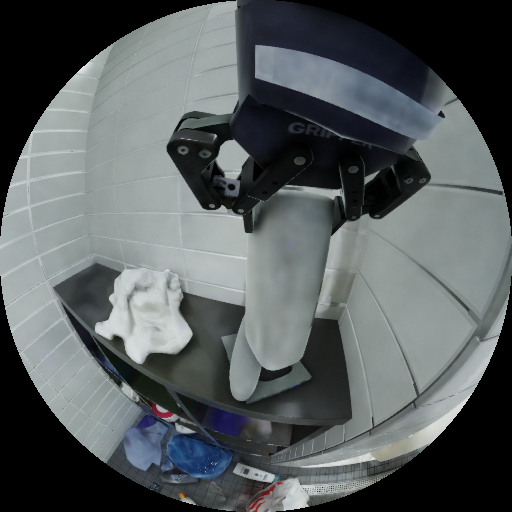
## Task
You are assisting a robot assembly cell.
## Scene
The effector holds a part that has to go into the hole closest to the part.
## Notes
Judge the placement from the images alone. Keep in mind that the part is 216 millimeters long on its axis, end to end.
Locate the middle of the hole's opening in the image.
[265, 356]

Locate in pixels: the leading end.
[272, 346]

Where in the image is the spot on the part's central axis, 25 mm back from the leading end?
[274, 332]

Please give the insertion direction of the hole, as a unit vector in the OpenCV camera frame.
[-0.06, 0.93, 0.37]

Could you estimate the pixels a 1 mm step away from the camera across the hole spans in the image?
0.5

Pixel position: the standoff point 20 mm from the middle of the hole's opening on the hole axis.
[267, 348]

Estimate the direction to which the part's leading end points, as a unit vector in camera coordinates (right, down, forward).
[-0.04, 0.95, 0.31]

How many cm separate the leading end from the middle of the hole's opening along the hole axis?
Unclear from this far: roughly 2.70 to 5.60 cm. A closer look would settle it.

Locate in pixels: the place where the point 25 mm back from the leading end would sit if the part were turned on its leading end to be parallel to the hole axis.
[274, 333]

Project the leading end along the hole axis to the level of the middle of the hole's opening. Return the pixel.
[269, 361]

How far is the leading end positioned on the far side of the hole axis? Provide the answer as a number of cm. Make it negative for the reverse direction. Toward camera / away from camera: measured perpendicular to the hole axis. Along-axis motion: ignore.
-0.81

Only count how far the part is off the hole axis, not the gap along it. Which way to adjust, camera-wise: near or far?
Far.

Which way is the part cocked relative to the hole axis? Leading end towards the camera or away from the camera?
Towards

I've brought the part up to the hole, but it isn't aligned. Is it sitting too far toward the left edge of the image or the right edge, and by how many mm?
The right edge, 6.7 mm

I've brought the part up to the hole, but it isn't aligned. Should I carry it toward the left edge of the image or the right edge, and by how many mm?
The left edge, 6.7 mm

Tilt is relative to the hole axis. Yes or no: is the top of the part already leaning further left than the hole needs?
yes

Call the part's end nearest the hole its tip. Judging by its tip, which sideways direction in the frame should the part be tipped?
Left
